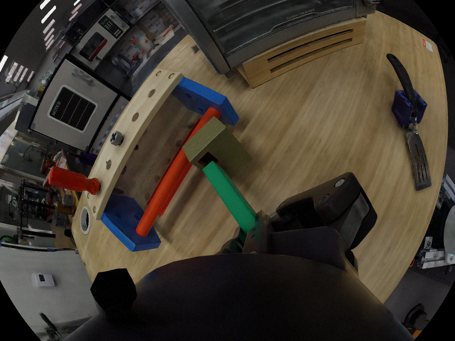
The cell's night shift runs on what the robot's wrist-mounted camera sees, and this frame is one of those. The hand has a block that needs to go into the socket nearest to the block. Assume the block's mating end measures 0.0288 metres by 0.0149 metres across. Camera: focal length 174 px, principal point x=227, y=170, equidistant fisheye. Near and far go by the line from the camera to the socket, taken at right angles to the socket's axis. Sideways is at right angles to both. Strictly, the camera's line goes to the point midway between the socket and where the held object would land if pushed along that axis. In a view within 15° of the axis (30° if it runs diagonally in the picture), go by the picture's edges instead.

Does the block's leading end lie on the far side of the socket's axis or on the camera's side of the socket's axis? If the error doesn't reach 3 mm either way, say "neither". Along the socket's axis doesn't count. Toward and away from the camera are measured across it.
far side
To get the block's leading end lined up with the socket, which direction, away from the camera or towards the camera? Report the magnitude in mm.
towards, 4.9 mm
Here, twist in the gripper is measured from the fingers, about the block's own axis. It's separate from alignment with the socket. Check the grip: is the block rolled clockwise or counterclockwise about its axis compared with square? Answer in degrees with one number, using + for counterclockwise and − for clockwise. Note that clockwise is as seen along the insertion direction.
-1
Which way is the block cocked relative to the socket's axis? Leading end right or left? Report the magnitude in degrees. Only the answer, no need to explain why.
left, 1 degree
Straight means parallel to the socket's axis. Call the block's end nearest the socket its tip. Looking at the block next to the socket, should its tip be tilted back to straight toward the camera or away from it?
Its tip should be tilted back away from the camera.
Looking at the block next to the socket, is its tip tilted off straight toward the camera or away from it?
Its tip is tilted off toward the camera.
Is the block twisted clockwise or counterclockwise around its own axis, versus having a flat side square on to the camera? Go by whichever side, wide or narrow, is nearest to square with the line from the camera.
counterclockwise
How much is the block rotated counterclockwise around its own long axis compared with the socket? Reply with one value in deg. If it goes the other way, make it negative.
-2
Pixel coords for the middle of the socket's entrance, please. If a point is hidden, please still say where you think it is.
x=211, y=163
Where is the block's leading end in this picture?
x=213, y=169
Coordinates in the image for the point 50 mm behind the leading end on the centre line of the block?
x=238, y=205
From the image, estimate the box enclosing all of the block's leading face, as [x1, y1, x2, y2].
[201, 160, 223, 177]
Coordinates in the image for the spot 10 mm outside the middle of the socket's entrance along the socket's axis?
x=214, y=168
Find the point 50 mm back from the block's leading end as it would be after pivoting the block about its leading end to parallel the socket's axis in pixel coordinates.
x=234, y=201
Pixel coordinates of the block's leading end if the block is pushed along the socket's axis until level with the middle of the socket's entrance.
x=211, y=167
